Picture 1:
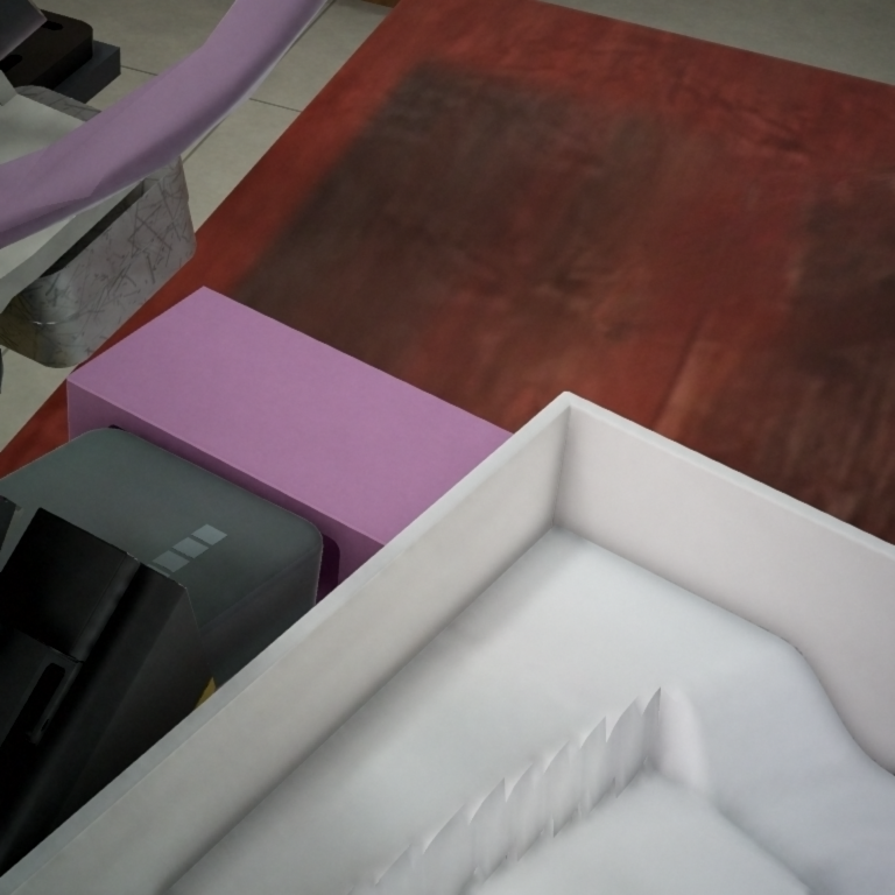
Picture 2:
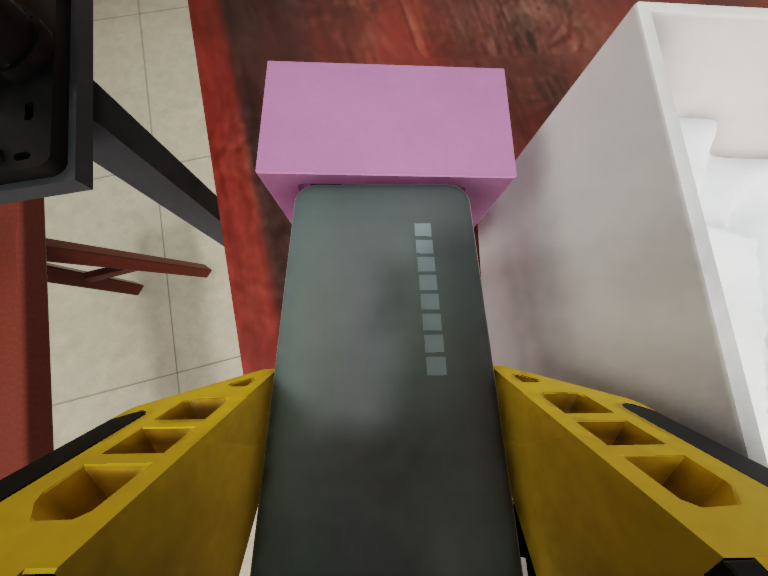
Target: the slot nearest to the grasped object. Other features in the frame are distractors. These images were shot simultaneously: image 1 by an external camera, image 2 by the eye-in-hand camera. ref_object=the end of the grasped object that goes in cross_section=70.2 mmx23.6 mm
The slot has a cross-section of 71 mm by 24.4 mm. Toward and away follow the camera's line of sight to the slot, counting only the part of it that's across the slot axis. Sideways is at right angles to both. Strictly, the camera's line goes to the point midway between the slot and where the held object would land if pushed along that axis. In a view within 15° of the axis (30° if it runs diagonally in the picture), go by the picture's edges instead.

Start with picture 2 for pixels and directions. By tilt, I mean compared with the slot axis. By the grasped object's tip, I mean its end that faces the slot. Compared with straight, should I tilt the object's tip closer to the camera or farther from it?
Closer to the camera.

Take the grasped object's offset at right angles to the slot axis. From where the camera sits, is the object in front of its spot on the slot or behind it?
in front

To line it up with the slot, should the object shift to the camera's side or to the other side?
the other side
